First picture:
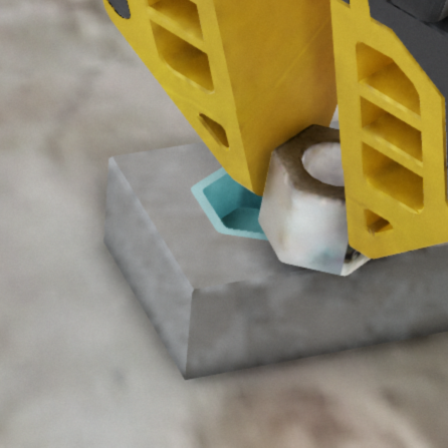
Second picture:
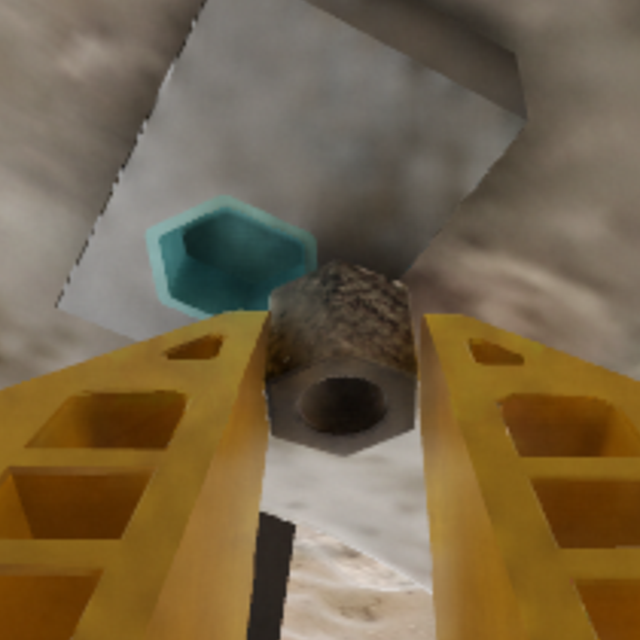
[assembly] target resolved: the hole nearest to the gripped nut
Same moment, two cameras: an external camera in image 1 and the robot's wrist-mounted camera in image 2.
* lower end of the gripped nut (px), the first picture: (321, 233)
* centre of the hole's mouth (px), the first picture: (268, 199)
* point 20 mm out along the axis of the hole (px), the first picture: (278, 92)
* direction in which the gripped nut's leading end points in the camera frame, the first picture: [-0.17, 0.79, 0.59]
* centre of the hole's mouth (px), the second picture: (234, 270)
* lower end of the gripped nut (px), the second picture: (340, 316)
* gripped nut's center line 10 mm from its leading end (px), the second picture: (342, 379)
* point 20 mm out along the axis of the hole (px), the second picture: (197, 397)
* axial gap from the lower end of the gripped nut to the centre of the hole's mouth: 2.9 mm
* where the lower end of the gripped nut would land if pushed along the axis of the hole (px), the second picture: (342, 300)
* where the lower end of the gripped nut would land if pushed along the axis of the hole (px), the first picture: (319, 249)

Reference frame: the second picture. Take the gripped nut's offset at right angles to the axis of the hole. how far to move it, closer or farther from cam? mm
closer, 1.8 mm

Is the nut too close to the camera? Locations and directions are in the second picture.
No.

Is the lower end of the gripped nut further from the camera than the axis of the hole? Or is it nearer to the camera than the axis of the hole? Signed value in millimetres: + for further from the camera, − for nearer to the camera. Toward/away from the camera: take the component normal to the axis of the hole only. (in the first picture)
-11.8

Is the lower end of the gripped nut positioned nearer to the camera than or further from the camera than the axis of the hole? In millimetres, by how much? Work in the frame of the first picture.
11.8 mm nearer
